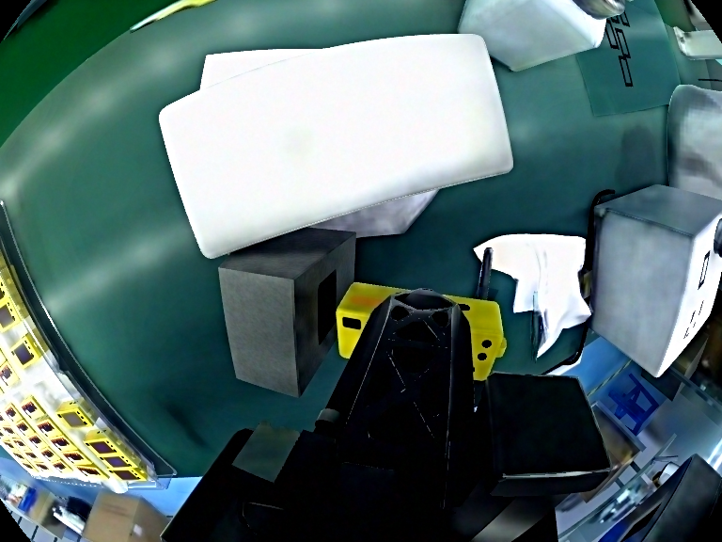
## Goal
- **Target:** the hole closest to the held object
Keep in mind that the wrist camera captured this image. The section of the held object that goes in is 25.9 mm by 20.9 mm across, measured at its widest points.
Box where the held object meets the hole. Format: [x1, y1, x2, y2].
[280, 190, 610, 520]
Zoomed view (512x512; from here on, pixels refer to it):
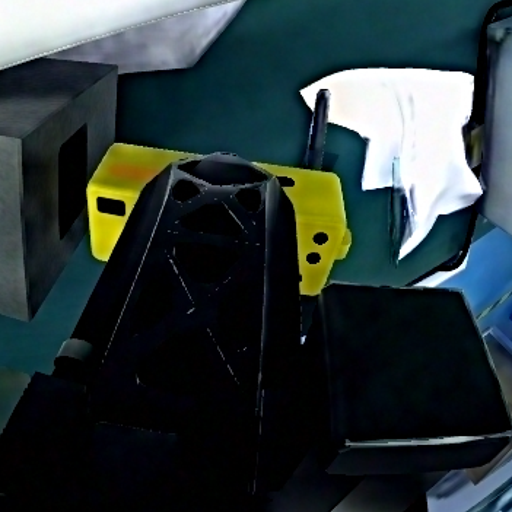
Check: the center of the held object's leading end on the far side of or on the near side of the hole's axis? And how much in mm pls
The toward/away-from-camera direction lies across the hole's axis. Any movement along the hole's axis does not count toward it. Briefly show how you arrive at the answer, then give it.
Leading end at (100, 200), hole at (73, 180)
Gap along the axis ≈ 10.3 mm
Pushed straight in, it lands at (63, 193)
Its miss has a component of 7.4 px to the near side
Scale that way ≈ 1.12 px/mm
Offset = 7.4 / 1.12 = 6.6 mm
So: Near side, 6.6 mm
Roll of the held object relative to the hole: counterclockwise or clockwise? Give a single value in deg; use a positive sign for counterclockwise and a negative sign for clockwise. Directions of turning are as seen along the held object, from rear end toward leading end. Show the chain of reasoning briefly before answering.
Across its leading end, its midline runs from (98, 160) to (102, 235)
Matched to the hole, that would run from (101, 156) to (99, 240)
So it's rolled about 11° counterclockwise
So: 11
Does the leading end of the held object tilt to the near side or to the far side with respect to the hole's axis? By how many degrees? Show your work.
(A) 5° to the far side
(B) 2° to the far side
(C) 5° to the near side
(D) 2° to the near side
If it were straight, the held object would be seen about 76° from end-on
It's seen about 74° from end-on
Its rear end leans 76 - 74 = 2° to the near side, so its leading end points to the far side
So: B
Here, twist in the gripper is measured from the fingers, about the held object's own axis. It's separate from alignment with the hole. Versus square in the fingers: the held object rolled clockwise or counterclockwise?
Counterclockwise
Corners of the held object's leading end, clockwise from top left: (110, 140), (113, 212), (90, 259), (83, 184)
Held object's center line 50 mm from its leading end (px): (291, 230)
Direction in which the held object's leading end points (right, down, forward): [-0.96, -0.13, 0.25]
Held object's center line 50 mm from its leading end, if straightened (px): (290, 228)
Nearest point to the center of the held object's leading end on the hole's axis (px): (108, 185)
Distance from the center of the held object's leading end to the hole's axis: 7.9 mm
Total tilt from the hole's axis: 2°
